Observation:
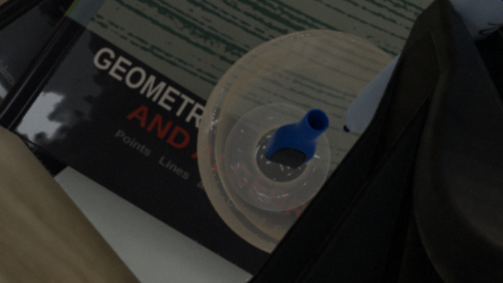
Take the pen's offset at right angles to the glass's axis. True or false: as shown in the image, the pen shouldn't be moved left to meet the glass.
False

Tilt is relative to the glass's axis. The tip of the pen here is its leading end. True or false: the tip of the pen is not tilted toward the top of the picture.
True

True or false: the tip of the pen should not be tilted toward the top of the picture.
False

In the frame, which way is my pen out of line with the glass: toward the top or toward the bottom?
top

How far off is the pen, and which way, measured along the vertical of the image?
1.1 mm toward the top

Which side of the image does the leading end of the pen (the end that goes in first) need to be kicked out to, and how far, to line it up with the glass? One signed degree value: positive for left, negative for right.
-7°

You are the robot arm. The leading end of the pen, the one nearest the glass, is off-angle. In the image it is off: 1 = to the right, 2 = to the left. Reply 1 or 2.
2
